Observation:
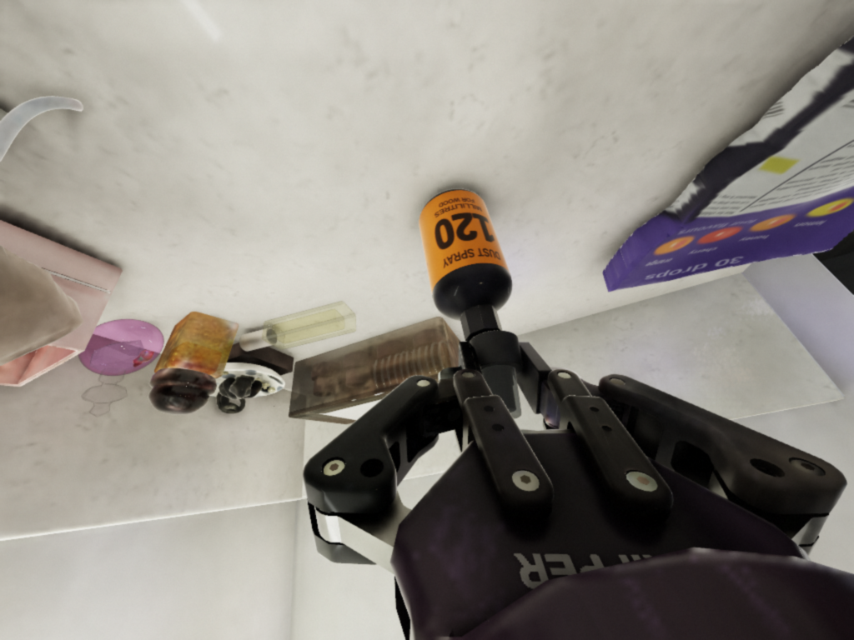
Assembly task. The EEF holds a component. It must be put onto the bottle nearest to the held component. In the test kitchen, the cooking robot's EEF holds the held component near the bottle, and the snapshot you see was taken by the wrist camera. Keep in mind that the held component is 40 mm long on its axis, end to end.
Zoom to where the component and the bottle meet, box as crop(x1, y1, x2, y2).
crop(430, 310, 550, 430)
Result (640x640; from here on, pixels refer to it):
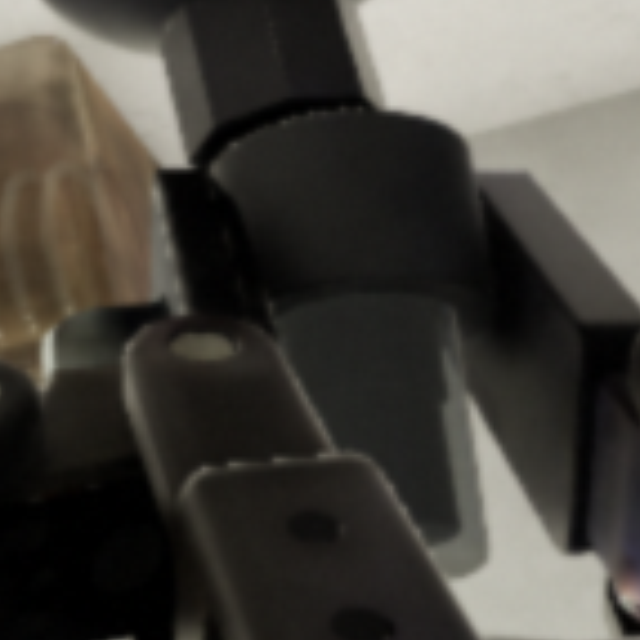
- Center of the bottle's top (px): (287, 142)
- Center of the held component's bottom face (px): (336, 165)
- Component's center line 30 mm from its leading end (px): (379, 459)
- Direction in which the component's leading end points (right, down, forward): [-0.02, -0.87, 0.50]
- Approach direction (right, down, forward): [-0.15, -0.86, 0.48]
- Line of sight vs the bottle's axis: 67°
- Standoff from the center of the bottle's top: 3.0 mm
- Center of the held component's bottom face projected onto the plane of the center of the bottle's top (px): (329, 138)

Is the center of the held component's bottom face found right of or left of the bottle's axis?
Right

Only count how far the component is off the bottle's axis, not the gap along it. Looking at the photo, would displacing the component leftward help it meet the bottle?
Yes

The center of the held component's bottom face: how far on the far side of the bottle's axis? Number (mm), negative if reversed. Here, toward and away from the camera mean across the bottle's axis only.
1.8

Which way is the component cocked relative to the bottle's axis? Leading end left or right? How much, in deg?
Right, 7°

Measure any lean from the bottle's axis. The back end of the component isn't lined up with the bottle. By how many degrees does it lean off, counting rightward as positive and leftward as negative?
-7°

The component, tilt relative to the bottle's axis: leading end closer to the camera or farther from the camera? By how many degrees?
Farther, 3°
